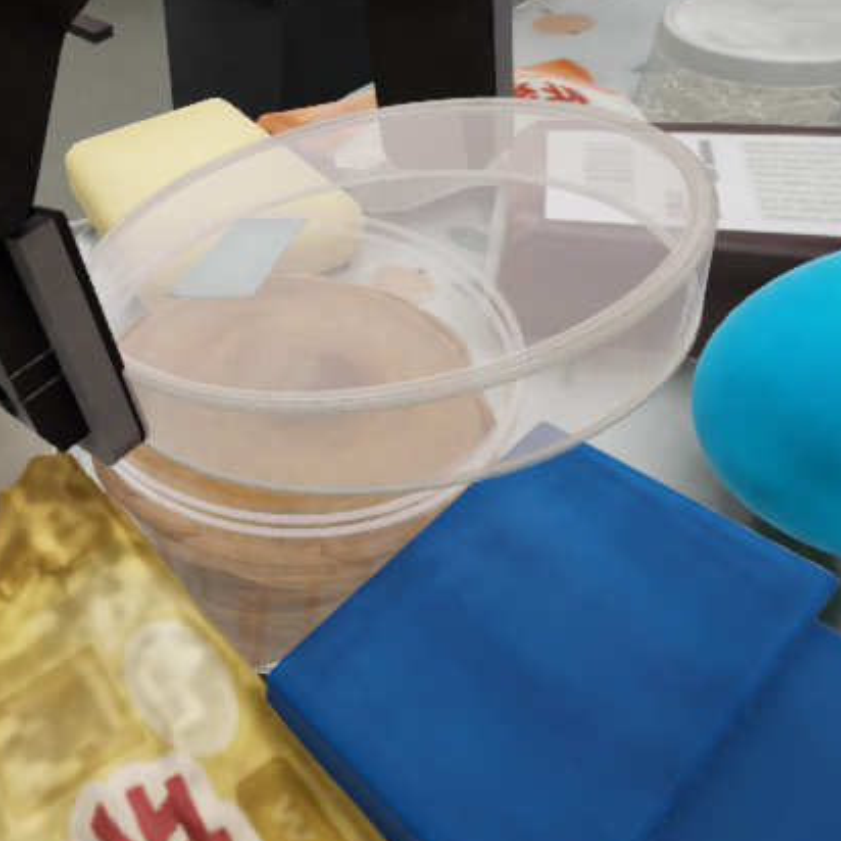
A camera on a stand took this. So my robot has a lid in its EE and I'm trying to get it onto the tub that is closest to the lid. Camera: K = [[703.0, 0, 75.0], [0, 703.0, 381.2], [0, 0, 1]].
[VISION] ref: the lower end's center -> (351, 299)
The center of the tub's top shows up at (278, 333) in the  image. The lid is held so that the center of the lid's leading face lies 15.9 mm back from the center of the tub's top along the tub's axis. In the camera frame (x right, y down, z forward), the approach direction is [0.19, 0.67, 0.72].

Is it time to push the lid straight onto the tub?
No. Swing the lid's back end 11° right and 8° towards the camera, pivoting on its lower end. Shift the lid 11.4 mm left and 8.0 mm away from the camera. Then push it straight on.

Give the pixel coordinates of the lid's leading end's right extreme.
(687, 258)

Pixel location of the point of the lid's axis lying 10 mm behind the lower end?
(343, 244)

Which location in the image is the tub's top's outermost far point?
(293, 207)

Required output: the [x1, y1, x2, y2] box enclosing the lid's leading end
[102, 174, 699, 498]

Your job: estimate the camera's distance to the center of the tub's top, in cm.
13.7 cm

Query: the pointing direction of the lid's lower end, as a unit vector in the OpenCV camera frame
[0.33, 0.77, 0.55]

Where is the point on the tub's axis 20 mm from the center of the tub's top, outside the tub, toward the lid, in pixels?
(281, 246)

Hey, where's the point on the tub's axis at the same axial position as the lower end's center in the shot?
(280, 266)

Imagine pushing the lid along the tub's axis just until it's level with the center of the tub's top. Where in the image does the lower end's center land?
(342, 368)

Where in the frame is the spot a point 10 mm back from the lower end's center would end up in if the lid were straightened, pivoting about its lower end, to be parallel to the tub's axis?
(357, 248)
